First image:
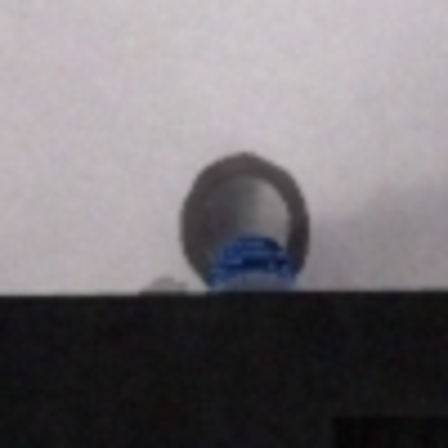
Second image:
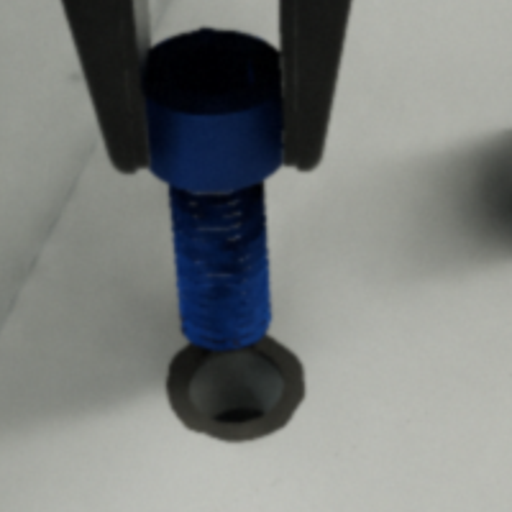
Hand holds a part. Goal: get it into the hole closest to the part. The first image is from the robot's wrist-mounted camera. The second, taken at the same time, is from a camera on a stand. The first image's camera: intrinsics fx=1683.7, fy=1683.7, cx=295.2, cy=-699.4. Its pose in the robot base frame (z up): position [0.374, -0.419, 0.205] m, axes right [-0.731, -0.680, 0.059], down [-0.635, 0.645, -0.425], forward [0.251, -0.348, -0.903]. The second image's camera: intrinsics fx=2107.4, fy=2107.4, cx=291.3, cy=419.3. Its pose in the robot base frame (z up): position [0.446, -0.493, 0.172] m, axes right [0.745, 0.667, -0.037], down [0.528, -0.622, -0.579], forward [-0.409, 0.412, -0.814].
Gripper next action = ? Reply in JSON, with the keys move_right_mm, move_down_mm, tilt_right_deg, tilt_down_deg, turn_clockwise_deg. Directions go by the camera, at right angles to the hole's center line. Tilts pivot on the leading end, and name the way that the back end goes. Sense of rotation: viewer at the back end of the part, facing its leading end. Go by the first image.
{"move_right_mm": -0.7, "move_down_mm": -4.4, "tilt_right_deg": 1, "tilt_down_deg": -11, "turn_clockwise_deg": 0}
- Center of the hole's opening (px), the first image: (245,226)
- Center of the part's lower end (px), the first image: (252,281)
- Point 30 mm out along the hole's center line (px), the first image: (256,252)
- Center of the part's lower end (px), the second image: (226,325)
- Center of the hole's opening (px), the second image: (235,384)
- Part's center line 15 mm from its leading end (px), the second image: (219,196)
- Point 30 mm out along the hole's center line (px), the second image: (213,163)
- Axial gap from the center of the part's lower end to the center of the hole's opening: 3.2 mm
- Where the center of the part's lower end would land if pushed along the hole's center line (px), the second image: (228,346)
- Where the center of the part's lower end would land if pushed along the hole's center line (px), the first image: (251,277)
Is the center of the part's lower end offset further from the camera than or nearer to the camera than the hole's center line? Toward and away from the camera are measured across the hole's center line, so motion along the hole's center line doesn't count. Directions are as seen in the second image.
Further
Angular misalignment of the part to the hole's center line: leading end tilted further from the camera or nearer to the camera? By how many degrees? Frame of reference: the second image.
10.7 degrees nearer
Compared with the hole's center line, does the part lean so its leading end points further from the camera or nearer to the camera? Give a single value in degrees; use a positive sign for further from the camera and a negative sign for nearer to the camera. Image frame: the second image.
-10.7
